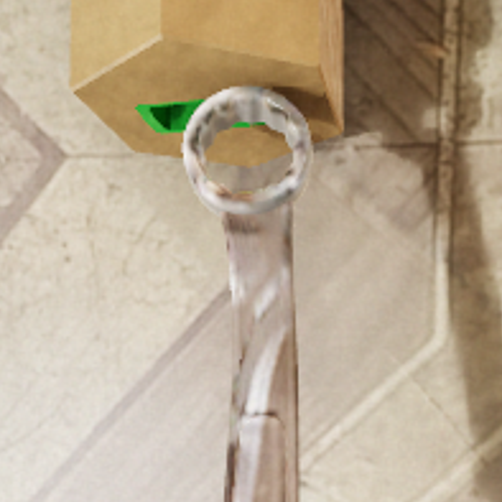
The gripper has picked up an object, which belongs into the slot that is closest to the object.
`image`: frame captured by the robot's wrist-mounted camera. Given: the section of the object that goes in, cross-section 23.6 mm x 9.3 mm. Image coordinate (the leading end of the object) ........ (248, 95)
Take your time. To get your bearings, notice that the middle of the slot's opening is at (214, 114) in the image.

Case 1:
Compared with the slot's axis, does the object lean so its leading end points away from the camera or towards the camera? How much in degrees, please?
3° away

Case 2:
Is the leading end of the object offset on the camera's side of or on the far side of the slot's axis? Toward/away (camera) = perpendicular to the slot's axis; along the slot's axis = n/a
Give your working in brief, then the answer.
Leading end at (248, 95), slot at (214, 114)
Gap along the axis ≈ 0.9 mm
Pushed straight in, it lands at (248, 90)
Its miss has a component of 25.3 px towards the camera
Scale that way ≈ 2.52 px/mm
Offset = 25.3 / 2.52 = 10.0 mm
Final answer: Camera's side

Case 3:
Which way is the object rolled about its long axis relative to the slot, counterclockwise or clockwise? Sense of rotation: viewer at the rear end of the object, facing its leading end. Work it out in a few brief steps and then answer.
Across its leading end, its midline runs from (218, 95) to (279, 95)
Matched to the slot, that would run from (219, 98) to (278, 91)
So it's rolled about 12° clockwise
Final answer: Clockwise

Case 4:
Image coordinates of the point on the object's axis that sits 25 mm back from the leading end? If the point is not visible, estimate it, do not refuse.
(249, 226)

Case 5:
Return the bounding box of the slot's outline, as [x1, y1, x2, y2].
[145, 95, 280, 131]

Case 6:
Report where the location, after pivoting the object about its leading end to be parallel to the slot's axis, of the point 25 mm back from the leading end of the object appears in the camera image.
(248, 228)
